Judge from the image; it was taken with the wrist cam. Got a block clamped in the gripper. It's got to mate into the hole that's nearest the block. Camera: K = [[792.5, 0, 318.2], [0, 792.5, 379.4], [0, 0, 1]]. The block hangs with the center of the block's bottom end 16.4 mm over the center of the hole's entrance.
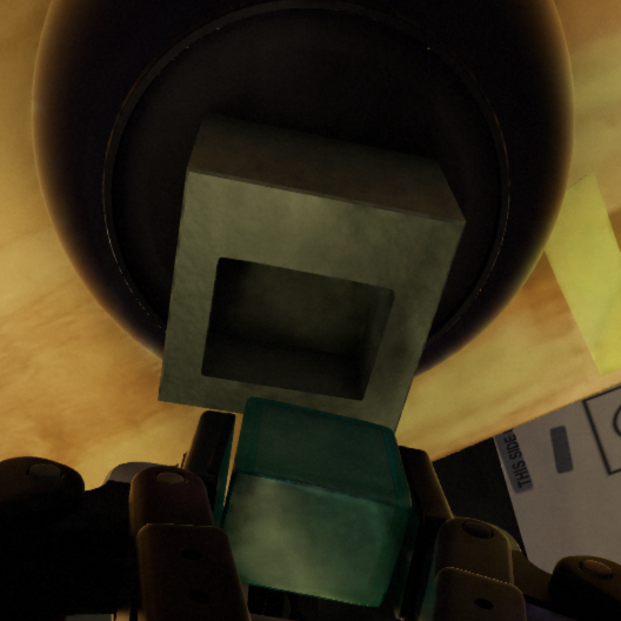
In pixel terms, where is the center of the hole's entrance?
(295, 333)
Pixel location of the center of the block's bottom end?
(308, 459)
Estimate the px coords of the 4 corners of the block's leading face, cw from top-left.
(248, 393), (393, 424), (365, 521), (225, 493)
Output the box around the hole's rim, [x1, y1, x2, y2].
[199, 255, 397, 401]
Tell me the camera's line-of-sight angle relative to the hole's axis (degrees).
30
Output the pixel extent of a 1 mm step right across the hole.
4.4
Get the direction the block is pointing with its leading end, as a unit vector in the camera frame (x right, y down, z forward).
[-0.02, -0.34, 0.94]
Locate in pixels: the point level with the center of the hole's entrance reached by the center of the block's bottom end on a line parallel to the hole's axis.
(307, 416)
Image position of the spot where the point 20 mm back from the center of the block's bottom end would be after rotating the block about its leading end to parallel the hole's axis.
(310, 522)
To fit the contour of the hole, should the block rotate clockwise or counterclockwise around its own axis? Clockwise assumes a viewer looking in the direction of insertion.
Counterclockwise
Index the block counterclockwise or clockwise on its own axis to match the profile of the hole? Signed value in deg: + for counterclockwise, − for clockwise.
2
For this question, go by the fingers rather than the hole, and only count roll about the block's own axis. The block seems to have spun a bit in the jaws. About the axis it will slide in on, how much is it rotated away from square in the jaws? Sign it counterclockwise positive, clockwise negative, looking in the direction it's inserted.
-2°
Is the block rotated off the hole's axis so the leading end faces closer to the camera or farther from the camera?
Farther
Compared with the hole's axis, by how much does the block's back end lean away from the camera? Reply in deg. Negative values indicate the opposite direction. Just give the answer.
-14
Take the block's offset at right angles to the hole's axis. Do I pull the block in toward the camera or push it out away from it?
Pull it in toward the camera, 23.3 mm.
